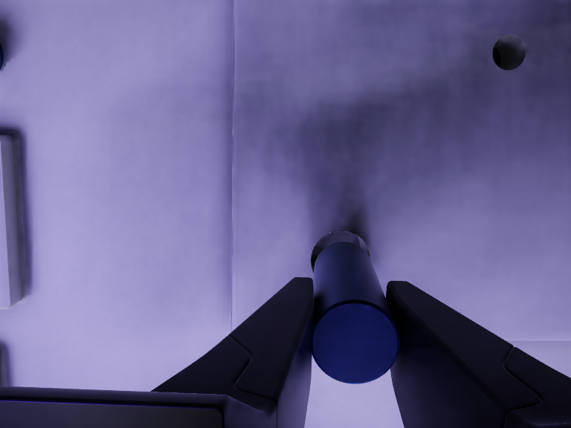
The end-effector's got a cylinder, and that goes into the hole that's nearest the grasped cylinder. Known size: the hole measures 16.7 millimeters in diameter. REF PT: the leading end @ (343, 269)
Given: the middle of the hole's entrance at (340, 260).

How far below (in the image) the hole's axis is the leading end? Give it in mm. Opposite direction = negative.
2
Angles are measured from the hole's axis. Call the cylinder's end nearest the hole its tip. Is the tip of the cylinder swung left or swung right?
It's swung right.
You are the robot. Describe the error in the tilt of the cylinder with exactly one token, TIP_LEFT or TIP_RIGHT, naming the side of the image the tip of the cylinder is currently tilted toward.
TIP_RIGHT
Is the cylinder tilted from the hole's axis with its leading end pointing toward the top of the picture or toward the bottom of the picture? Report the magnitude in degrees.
up, 0.3 degrees
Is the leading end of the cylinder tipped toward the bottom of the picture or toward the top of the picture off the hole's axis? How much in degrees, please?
up, 0.3 degrees
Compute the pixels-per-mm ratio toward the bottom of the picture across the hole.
3.4
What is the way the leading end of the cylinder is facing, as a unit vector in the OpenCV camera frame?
[0.07, -0.16, 0.99]
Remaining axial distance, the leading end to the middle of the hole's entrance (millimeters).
5 mm
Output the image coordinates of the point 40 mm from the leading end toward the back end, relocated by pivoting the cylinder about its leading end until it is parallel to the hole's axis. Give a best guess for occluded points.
(376, 323)
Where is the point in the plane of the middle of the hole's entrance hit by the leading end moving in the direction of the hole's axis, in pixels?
(340, 265)
